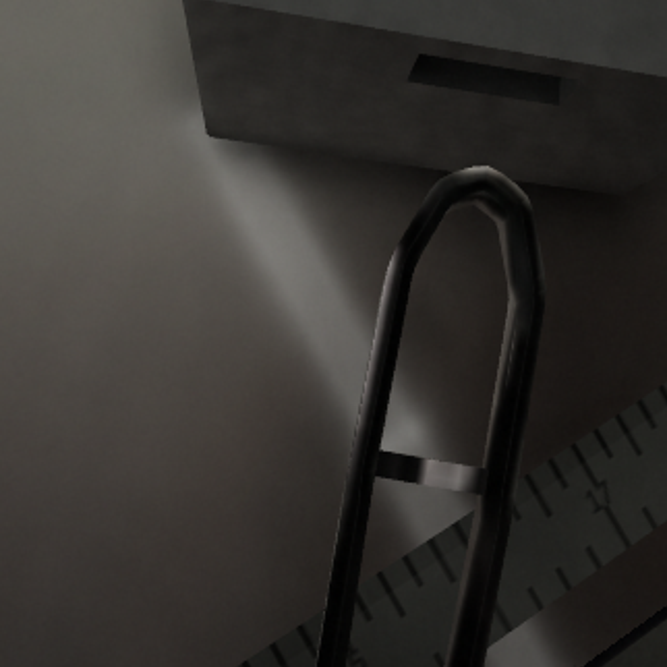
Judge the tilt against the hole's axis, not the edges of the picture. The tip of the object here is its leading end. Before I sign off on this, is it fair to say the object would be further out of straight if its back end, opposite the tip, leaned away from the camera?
No
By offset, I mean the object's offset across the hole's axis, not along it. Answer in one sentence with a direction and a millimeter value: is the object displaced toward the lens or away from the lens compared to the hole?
It is displaced 3.0 mm toward the lens.
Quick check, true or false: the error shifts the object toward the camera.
True
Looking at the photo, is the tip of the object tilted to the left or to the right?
To the right.
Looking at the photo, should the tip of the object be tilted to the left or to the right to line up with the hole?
To the left.
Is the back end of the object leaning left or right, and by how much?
Left, 6°
